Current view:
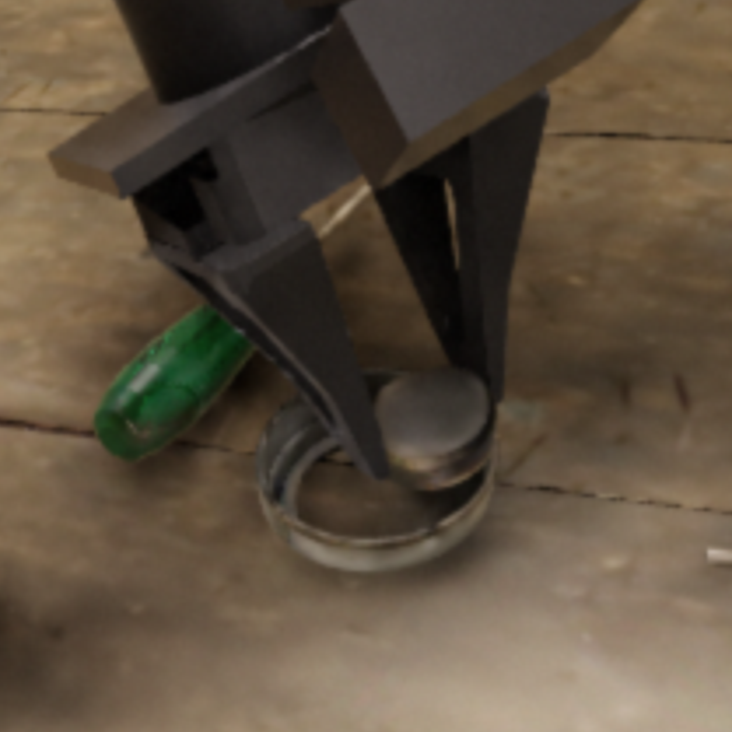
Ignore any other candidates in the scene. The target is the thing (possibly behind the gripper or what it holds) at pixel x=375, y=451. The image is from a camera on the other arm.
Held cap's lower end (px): (432, 440)
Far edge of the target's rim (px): (380, 371)
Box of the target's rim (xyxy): [262, 372, 492, 537]
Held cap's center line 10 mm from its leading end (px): (429, 414)
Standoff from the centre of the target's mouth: 4.9 mm
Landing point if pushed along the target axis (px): (431, 453)
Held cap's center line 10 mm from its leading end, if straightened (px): (435, 410)
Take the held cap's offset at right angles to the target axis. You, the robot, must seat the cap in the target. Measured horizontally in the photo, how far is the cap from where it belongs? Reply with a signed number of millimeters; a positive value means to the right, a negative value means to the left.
+14.4 mm
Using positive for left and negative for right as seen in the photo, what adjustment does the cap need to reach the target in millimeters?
+14.4 mm
